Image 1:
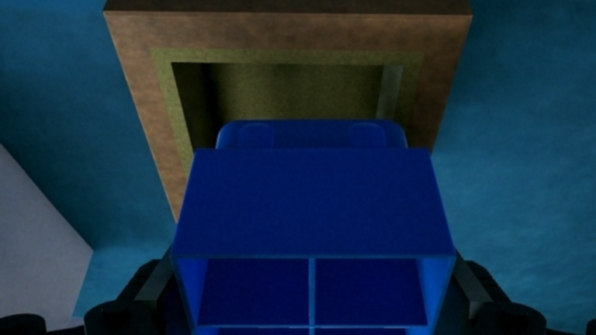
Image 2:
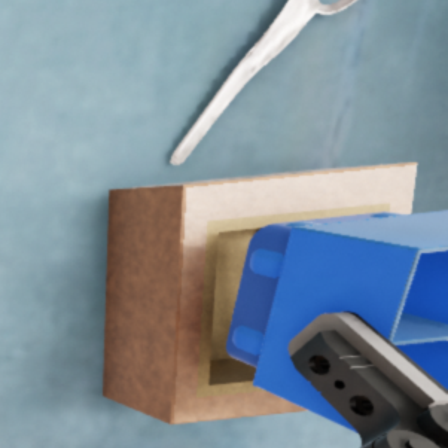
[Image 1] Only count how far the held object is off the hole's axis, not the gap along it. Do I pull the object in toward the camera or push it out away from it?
Pull it in toward the camera, 9 mm.
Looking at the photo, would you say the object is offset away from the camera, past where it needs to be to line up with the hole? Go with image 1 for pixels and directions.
Yes
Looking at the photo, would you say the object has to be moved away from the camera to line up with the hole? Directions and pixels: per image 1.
No
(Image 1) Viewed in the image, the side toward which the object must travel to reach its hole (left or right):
Left
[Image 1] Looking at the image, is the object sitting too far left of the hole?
No
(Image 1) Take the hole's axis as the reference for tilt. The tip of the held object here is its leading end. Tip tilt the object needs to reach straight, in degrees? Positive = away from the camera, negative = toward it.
-9°
